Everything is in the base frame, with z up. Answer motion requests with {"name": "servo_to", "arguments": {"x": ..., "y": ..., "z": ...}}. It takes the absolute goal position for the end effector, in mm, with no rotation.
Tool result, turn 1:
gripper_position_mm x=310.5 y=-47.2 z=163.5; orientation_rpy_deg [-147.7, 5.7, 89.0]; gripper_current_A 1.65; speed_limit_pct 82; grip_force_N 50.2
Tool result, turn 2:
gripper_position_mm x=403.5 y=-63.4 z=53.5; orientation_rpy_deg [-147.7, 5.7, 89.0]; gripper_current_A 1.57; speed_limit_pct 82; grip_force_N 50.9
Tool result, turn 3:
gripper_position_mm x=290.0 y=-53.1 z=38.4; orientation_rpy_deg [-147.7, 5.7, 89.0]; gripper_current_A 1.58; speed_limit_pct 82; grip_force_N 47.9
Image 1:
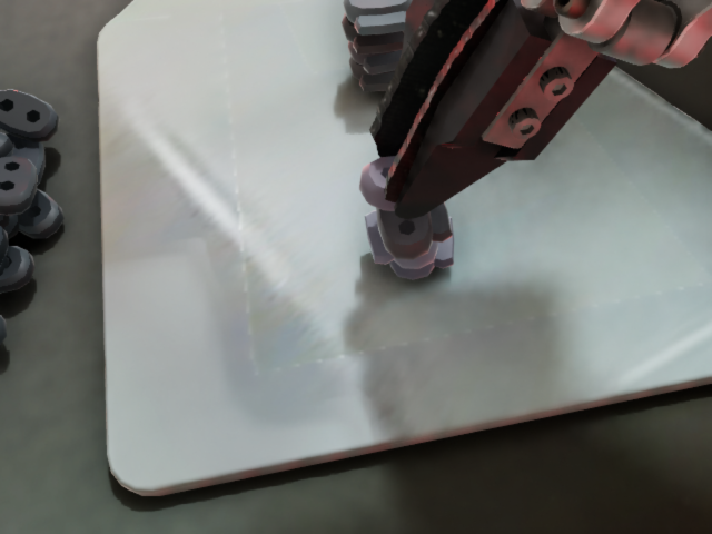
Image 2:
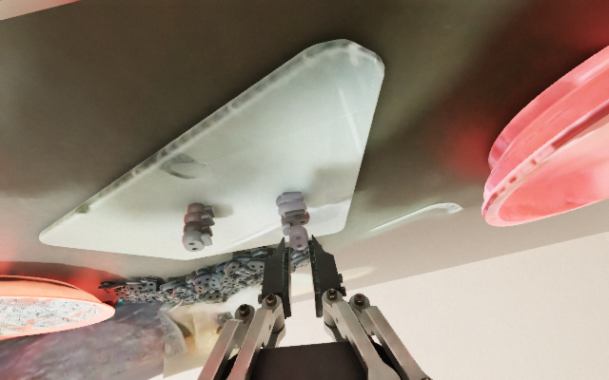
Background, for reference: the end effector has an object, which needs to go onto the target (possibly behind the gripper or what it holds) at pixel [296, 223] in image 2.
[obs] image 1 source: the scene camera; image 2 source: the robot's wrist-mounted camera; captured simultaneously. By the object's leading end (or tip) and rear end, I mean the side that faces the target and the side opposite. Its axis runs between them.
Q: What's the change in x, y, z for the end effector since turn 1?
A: x=-20.5 y=-5.9 z=-125.1
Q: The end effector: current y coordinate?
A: -53.1
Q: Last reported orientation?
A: [-147.7, 5.7, 89.0]
